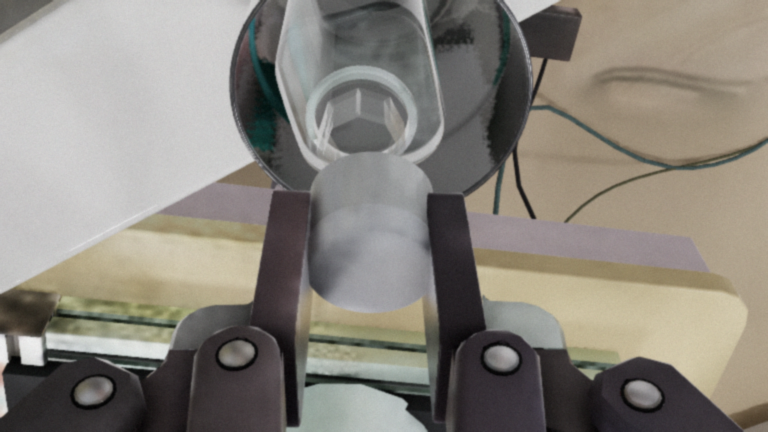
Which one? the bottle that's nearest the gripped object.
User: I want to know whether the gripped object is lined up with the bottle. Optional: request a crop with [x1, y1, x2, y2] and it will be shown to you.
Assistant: [250, 70, 480, 300]
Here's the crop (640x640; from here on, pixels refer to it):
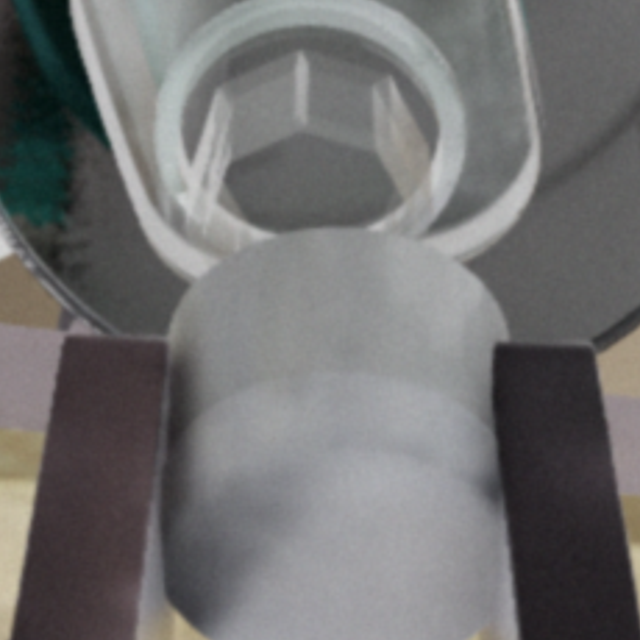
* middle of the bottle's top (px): (309, 224)
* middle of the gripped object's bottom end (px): (338, 350)
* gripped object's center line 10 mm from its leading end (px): (338, 461)
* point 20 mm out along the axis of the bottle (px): (307, 376)
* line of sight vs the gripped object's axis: 46°
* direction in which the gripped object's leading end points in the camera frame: [-0.01, -0.73, 0.68]
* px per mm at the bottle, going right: 13.6
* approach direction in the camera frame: [-0.02, -0.57, 0.82]
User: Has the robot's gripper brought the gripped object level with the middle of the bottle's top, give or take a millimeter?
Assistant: no
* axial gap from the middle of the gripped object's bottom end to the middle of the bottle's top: 17 mm
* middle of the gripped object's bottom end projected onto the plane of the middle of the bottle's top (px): (337, 226)
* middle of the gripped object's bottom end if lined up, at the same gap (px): (307, 348)
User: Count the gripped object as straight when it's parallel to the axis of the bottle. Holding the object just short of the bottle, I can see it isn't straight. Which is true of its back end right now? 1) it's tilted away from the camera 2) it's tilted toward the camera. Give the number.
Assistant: 1
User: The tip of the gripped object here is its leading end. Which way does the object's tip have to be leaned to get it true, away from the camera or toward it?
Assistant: Away
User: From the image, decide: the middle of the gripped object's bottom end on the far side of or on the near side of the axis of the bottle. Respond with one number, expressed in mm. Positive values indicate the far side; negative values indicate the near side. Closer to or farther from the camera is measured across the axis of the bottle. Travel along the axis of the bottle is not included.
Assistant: 0
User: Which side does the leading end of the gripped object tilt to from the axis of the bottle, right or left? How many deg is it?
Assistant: 0°
